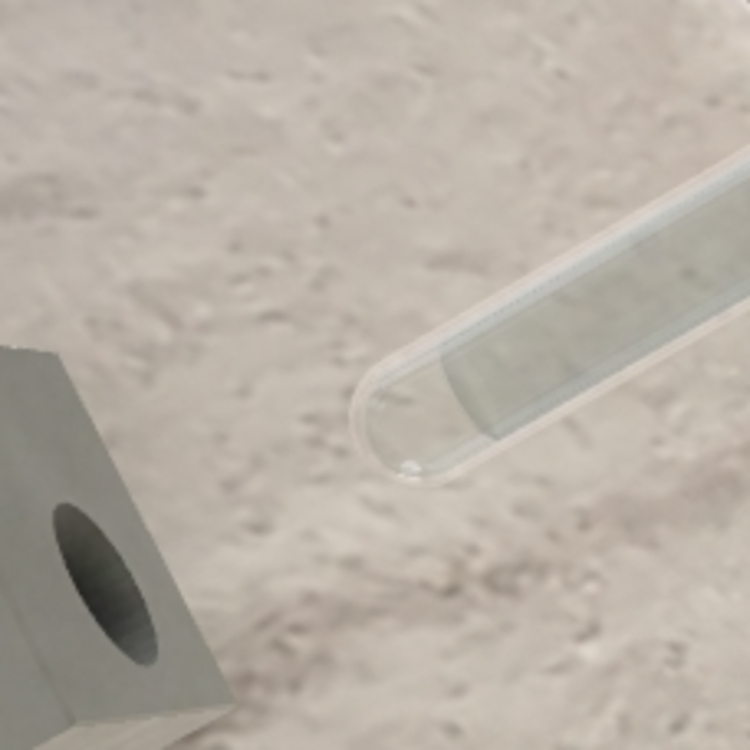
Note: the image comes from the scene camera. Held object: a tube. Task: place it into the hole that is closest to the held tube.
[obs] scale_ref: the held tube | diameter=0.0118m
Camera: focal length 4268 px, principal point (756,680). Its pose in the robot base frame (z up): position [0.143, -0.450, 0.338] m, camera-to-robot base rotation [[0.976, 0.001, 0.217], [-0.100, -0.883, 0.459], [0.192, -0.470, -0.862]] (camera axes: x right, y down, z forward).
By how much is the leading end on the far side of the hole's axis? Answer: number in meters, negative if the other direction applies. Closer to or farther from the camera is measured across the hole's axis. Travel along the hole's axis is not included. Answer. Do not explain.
0.0020
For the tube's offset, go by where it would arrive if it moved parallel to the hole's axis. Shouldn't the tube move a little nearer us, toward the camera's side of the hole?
Yes
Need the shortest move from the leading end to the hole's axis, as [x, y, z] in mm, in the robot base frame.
[-1.0, -0.5, 1.8]
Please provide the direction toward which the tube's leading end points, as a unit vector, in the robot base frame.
[-0.78, -0.23, -0.58]
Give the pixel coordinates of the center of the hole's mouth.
(106,584)
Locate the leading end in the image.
(361,452)
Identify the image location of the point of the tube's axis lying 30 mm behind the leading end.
(663,277)
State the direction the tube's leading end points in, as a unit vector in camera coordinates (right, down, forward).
[-0.85, 0.47, 0.23]
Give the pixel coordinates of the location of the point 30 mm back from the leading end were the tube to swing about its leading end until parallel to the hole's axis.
(669,281)
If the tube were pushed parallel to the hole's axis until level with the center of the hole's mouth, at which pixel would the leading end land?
(116,589)
